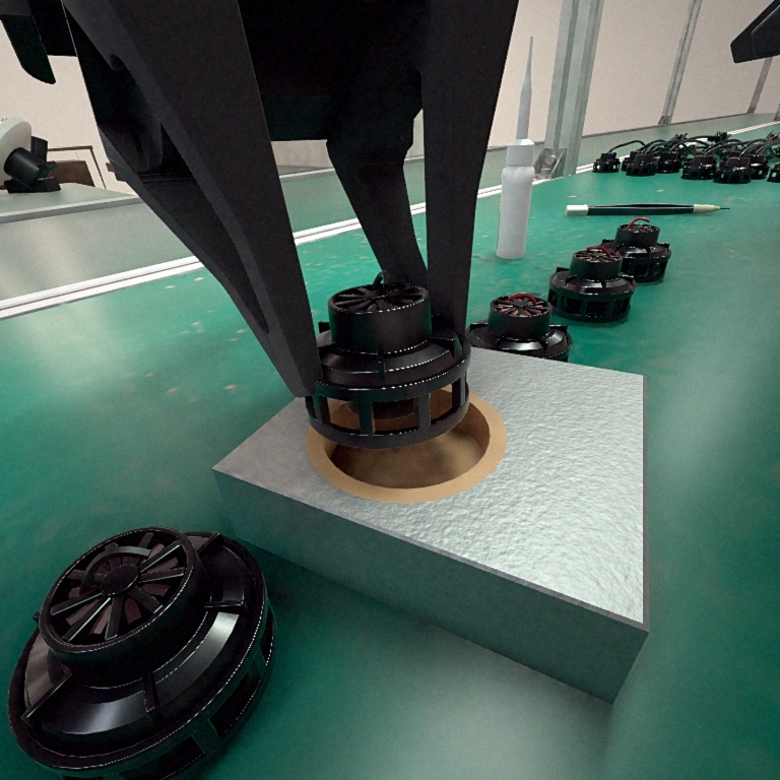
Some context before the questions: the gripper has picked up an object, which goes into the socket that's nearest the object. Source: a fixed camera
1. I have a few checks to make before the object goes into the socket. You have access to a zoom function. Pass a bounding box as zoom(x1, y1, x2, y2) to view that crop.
zoom(170, 170, 540, 540)
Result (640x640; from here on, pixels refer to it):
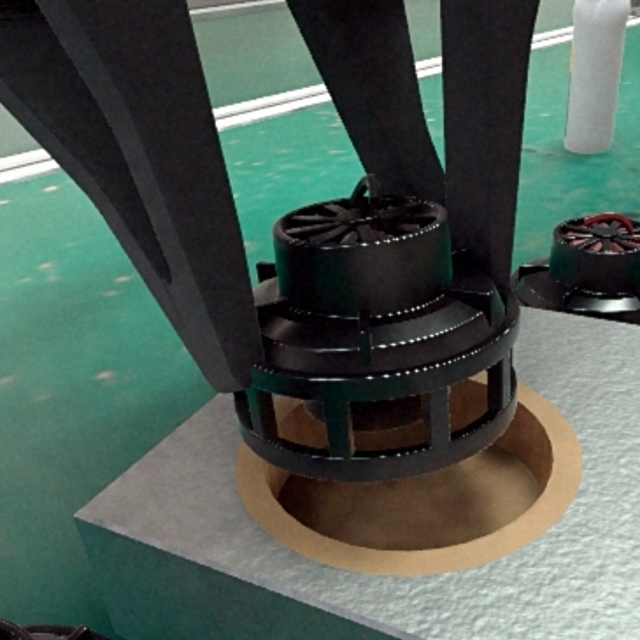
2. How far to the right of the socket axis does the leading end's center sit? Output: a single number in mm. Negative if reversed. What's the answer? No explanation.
-3.9
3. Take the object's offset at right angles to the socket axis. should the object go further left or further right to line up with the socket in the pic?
further right
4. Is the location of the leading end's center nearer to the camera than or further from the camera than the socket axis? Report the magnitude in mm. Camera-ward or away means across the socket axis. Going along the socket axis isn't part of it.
4.8 mm further
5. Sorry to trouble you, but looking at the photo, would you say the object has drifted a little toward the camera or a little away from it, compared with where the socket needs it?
away
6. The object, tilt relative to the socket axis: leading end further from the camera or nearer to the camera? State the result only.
Nearer
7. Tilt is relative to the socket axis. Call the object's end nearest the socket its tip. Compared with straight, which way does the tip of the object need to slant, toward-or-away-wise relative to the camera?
Away from the camera
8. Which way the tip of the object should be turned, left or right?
It should be turned to the left.
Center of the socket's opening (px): x=407, y=447
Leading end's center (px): x=376, y=401
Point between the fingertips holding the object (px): x=367, y=349
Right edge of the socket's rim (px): x=550, y=440
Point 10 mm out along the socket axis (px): x=404, y=385
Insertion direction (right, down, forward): [0.05, 0.85, 0.53]
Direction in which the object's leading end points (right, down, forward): [0.08, 0.88, 0.47]
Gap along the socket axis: 4.6 mm
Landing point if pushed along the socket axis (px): x=378, y=428
